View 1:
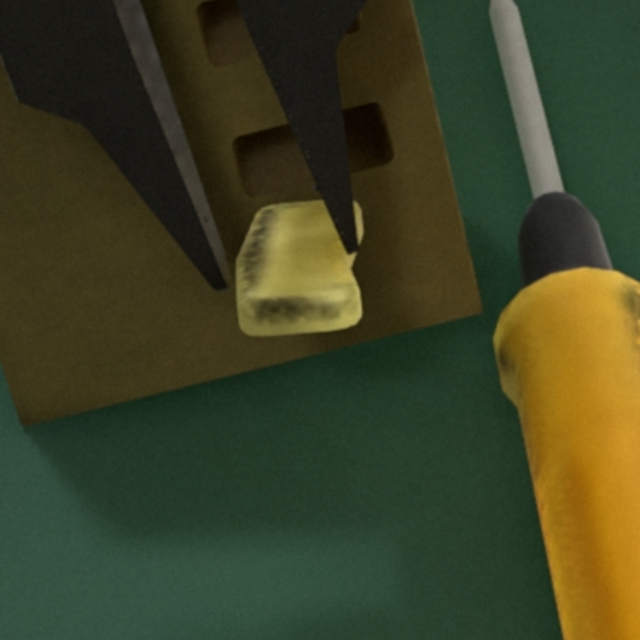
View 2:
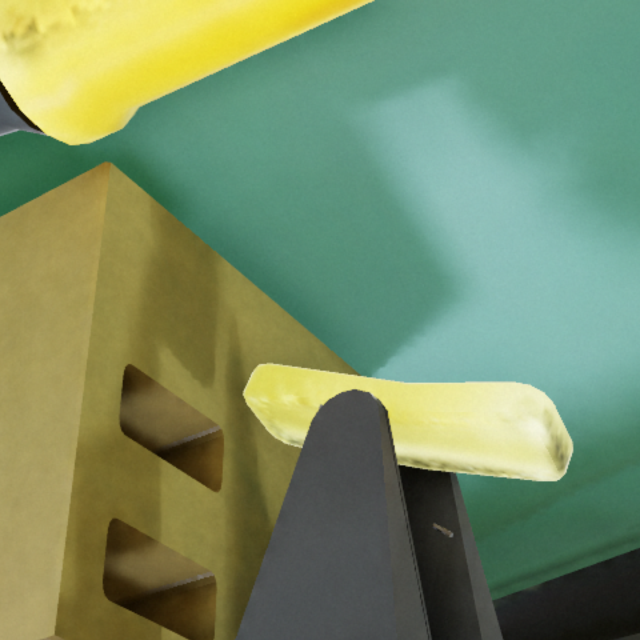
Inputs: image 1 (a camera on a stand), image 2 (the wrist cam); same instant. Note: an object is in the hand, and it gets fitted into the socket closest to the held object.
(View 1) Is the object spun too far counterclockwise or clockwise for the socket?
Clockwise
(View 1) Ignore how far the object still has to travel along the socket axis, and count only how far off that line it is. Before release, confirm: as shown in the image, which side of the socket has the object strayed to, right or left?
Left
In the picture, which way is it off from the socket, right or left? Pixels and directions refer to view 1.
left
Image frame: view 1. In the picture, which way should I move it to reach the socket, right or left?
right
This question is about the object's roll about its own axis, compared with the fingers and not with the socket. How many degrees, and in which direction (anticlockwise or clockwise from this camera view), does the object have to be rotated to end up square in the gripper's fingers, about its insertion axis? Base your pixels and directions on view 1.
11°, anticlockwise
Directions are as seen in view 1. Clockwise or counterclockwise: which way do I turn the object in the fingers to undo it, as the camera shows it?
counterclockwise
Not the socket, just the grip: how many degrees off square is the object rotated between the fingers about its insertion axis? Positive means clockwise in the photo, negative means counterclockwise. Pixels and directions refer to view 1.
11°
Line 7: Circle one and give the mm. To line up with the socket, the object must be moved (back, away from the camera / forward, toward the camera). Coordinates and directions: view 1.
Forward, toward the camera, 0.9 mm
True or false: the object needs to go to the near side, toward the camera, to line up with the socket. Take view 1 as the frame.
True
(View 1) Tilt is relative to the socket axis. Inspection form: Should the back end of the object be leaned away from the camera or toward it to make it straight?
The back end should be leaned 22° away from the camera.
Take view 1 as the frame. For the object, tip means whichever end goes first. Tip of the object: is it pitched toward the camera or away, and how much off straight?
Away, 22°
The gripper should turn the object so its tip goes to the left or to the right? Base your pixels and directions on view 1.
So the tip goes to the left.
